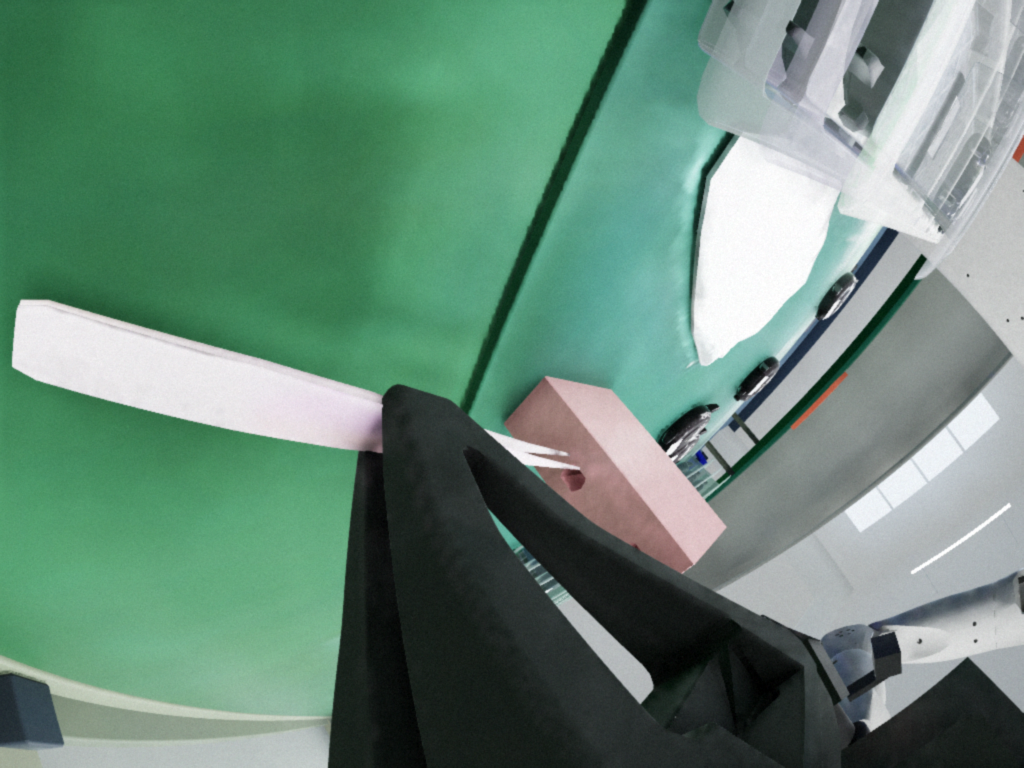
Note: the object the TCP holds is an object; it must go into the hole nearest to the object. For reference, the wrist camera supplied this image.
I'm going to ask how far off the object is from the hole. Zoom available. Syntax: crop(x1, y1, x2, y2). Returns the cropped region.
crop(510, 430, 610, 530)
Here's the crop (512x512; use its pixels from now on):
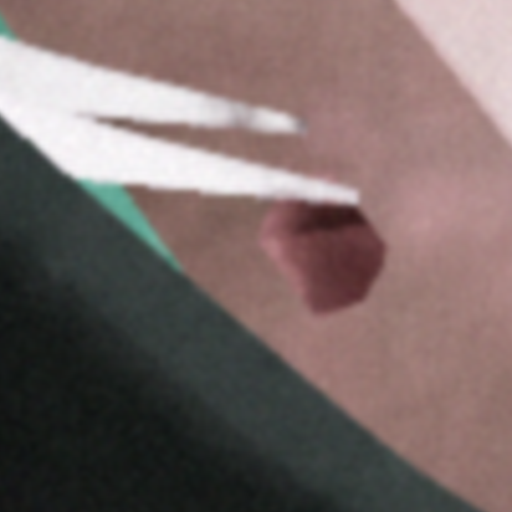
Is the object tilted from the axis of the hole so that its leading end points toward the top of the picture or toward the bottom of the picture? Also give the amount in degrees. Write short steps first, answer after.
Leading end at x=326, y=161
20 mm back along its center line: x=122, y=127
If it were straight, that would be at x=122, y=182
The difference has a component of 54.2 px toward the top of the picture
At about 21.31 px/mm, that's 54.2 / 21.31 = 2.5 mm
Its rear end leans asin(2.5 / 20) = 7° that way, so its leading end points toward the bottom of the picture
Answer: down, 7°
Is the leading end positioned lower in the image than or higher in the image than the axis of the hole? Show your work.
Leading end at x=326, y=161, hole at x=322, y=244
Gap along the axis ≈ 1.0 mm
Pushed straight in, it lands at x=335, y=160
Its miss has a component of 81.3 px toward the top of the picture
Scale that way ≈ 18.28 px/mm
Offset = 81.3 / 18.28 = 4.4 mm
Answer: higher
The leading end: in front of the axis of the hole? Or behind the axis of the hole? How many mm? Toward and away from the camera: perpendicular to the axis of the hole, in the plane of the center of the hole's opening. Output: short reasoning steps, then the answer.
Leading end at x=326, y=161, hole at x=322, y=244
Gap along the axis ≈ 1.0 mm
Pushed straight in, it lands at x=335, y=160
Its miss has a component of 24.0 px toward the viewer
Scale that way ≈ 16.12 px/mm
Offset = 24.0 / 16.12 = 1.5 mm
Answer: in front, 1.5 mm
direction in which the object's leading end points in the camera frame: [0.59, 0.22, 0.78]
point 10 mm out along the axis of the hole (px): x=228, y=260
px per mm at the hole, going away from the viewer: 16.0
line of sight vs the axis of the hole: 29°
